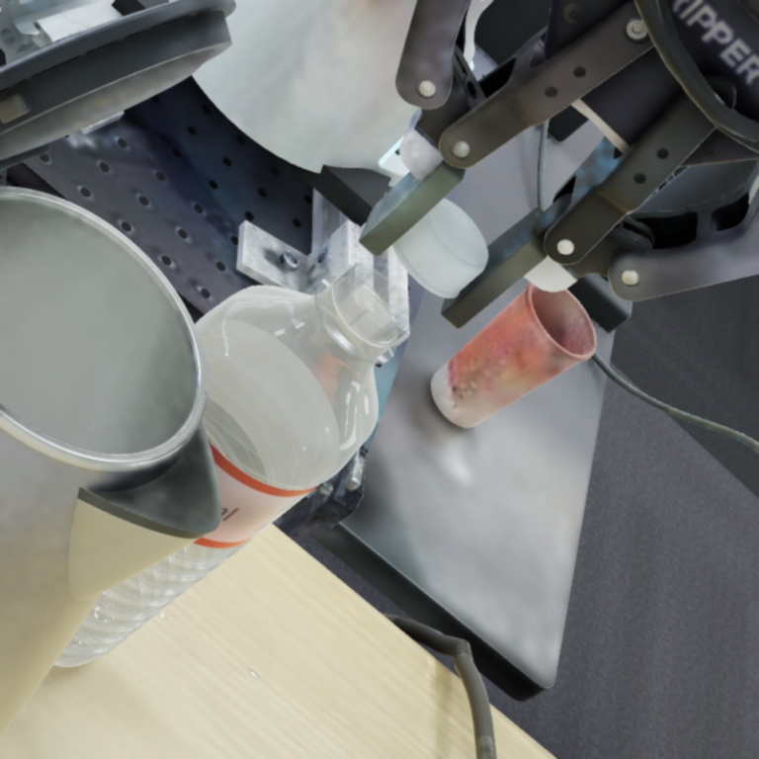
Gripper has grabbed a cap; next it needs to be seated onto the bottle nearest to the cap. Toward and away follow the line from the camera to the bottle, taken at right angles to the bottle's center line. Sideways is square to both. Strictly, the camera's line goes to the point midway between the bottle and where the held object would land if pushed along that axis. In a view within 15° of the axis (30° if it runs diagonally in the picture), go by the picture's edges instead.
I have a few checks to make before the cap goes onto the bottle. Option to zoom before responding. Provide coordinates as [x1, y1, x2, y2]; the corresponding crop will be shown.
[300, 130, 500, 330]
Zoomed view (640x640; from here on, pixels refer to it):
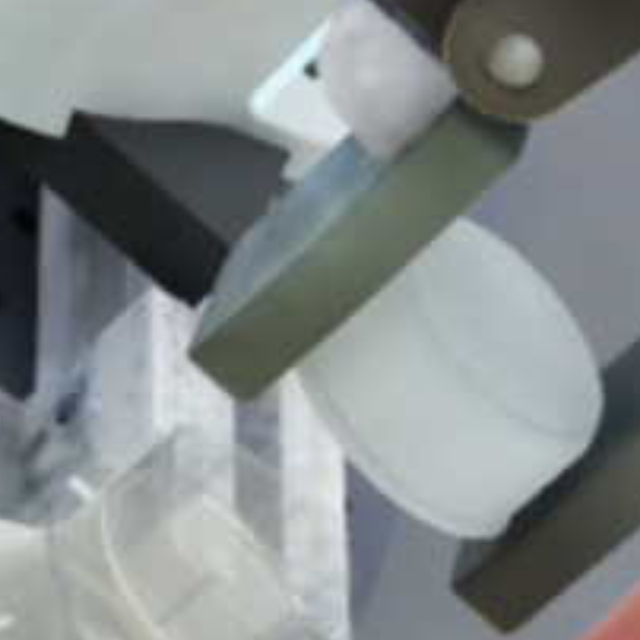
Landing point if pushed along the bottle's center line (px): (275, 519)

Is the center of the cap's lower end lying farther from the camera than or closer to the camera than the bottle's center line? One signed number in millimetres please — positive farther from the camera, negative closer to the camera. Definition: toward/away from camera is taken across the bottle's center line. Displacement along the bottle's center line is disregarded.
3.7
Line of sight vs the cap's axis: 61°
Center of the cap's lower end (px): (407, 404)
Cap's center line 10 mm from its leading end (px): (483, 340)
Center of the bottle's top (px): (261, 535)
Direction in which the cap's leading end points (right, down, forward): [-0.65, 0.52, 0.55]
